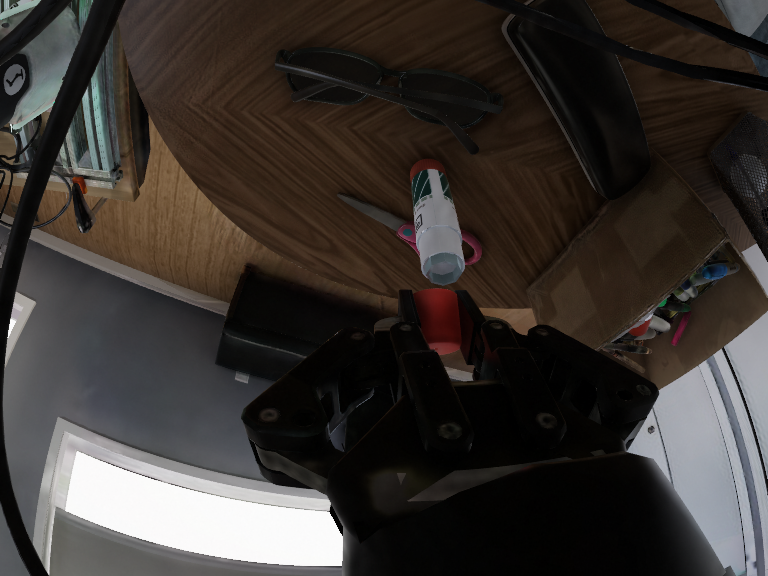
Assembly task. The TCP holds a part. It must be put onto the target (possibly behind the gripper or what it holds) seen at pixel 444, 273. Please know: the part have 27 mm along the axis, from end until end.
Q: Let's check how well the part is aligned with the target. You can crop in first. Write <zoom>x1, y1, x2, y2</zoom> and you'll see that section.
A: <zoom>370, 260, 510, 400</zoom>
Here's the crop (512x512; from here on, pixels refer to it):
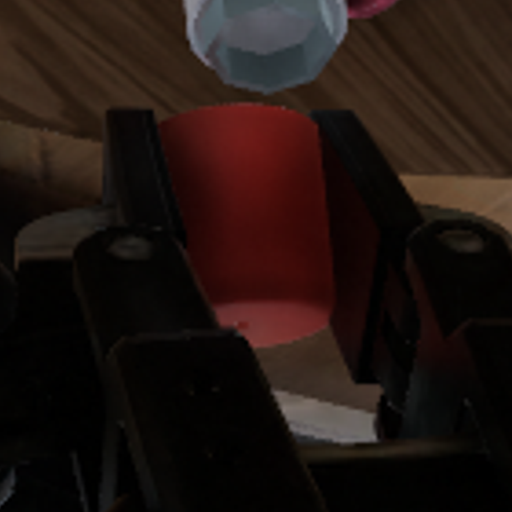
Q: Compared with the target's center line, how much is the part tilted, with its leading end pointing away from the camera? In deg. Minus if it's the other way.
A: -13
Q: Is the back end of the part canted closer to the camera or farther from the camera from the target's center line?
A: farther
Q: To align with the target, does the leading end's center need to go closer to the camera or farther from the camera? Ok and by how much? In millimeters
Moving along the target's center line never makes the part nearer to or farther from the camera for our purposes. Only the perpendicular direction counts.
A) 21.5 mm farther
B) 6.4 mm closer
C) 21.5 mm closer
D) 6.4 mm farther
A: B
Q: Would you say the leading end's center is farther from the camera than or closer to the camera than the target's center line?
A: farther
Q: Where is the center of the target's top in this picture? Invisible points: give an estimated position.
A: (271, 50)
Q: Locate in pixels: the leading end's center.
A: (228, 145)
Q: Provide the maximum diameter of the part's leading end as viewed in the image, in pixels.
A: 187
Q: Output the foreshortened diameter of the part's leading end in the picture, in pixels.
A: 77
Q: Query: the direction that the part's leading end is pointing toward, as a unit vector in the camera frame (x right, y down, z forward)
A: [-0.02, -0.89, 0.45]
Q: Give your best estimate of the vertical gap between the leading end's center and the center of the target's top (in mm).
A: 10.9
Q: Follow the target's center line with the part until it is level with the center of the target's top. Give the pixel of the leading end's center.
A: (222, 86)
